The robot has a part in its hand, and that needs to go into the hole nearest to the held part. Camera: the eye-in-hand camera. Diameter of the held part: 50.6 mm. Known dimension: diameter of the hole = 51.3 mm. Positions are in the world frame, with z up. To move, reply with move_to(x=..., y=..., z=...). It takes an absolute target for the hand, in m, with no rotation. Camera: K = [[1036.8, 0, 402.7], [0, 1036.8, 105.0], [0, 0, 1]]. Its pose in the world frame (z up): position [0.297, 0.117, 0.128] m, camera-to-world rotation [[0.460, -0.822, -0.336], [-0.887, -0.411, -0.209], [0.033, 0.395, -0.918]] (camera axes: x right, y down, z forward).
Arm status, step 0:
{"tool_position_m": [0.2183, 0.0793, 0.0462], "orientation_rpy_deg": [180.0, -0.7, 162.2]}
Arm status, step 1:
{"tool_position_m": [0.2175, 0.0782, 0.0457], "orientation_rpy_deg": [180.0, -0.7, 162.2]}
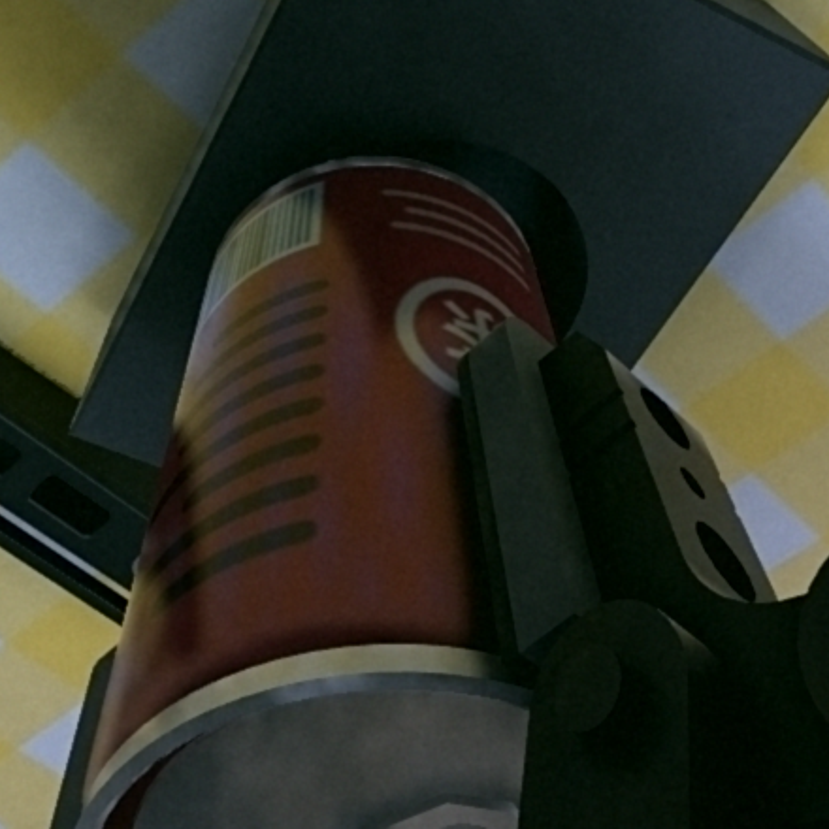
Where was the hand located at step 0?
[0.2183, 0.0793, 0.0462]
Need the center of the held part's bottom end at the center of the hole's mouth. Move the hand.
move_to(x=0.2182, y=0.0668, z=0.0333)
